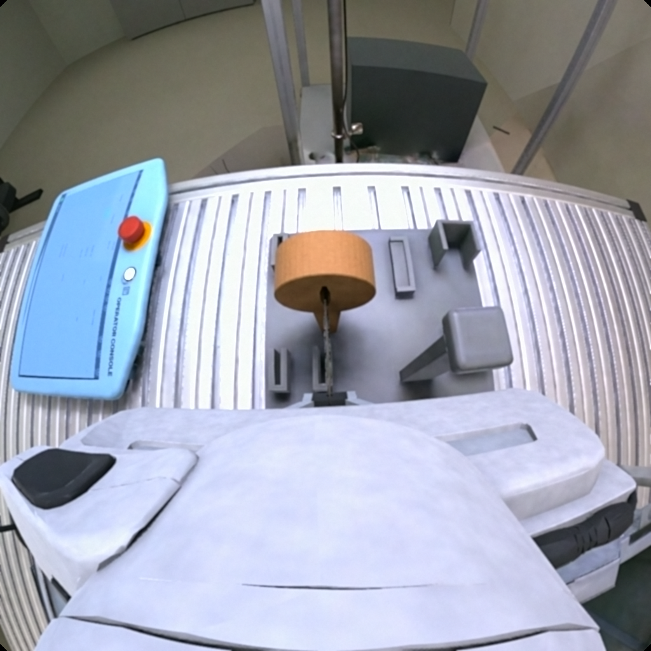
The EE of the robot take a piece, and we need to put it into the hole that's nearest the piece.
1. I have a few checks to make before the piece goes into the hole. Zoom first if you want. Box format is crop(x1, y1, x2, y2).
crop(220, 240, 410, 430)
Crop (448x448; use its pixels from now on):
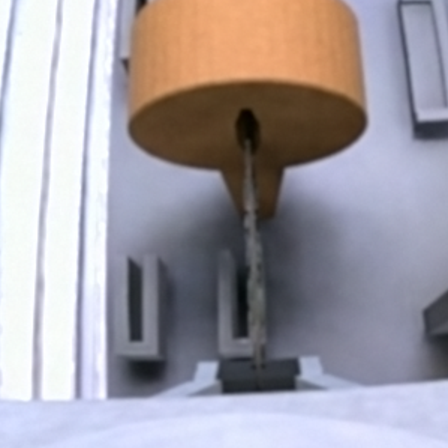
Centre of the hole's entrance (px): (248, 133)
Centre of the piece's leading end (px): (249, 159)
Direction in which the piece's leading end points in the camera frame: [-0.05, -0.96, 0.29]
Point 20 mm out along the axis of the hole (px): (250, 206)
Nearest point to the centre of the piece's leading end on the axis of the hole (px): (248, 139)
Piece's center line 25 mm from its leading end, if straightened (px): (252, 245)
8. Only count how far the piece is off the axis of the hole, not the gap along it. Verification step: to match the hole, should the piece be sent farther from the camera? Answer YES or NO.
NO
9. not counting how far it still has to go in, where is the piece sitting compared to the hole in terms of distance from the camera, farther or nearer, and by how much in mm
farther, 15 mm
